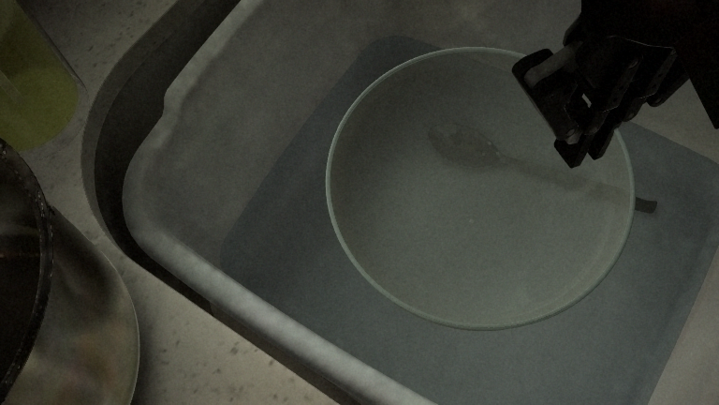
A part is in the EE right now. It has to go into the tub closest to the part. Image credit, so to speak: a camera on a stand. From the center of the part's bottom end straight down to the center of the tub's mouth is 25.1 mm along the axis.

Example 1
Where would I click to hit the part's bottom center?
(468, 216)

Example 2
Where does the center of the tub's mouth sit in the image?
(469, 216)

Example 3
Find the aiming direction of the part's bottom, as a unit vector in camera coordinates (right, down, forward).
[0.05, 0.38, 0.93]

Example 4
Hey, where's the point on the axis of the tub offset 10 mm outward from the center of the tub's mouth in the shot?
(469, 210)

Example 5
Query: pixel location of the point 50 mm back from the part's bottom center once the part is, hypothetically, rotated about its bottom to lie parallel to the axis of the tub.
(469, 180)

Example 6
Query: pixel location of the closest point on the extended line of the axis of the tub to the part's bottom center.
(470, 200)

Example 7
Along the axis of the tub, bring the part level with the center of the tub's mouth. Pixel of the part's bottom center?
(467, 232)

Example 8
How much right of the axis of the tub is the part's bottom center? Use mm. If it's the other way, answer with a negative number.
-0.8

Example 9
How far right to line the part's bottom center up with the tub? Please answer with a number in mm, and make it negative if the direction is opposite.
0.8

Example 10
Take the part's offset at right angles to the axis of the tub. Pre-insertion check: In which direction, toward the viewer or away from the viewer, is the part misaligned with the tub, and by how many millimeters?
Toward the viewer, 12.6 mm

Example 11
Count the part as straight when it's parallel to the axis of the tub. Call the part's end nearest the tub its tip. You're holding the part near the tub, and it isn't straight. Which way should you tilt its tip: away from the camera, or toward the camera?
toward

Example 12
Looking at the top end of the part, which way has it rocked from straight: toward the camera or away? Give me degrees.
Toward the camera, 6°
